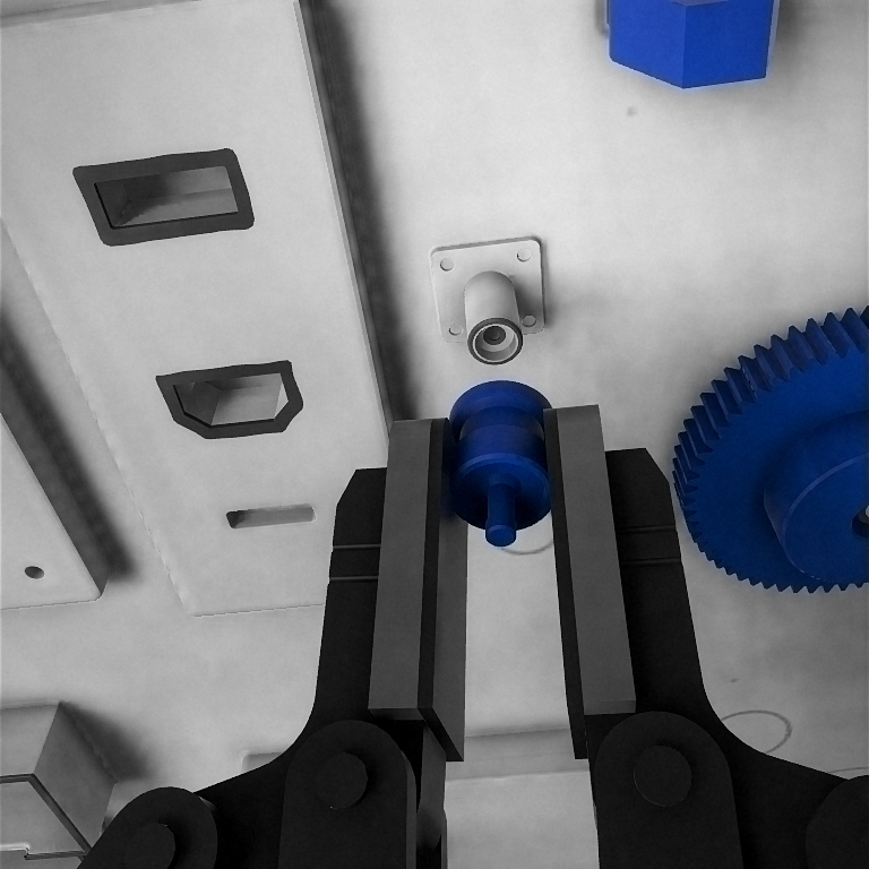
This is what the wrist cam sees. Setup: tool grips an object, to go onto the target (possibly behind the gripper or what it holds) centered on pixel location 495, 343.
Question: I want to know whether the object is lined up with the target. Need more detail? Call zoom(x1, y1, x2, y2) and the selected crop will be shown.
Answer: zoom(340, 230, 720, 610)
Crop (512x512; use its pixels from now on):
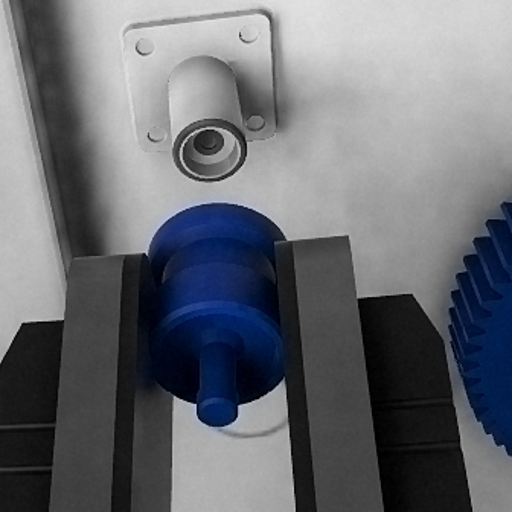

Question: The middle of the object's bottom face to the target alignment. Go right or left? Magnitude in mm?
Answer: 0 mm

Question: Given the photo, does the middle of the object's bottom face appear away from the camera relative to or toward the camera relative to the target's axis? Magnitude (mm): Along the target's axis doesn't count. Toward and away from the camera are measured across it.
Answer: Away, 2 mm

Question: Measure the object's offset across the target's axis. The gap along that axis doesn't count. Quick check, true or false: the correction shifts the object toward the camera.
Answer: True

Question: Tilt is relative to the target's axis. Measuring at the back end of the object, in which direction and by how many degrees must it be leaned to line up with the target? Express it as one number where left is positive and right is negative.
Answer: -5°

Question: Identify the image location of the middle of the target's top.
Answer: (210, 153)

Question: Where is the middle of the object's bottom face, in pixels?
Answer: (219, 258)

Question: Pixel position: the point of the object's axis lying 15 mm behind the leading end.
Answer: (217, 359)

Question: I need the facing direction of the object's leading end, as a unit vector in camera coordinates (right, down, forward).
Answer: [0.07, -0.63, 0.77]

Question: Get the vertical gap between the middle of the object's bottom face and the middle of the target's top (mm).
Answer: 17 mm

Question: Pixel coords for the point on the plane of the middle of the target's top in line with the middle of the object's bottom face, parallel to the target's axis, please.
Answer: (208, 165)
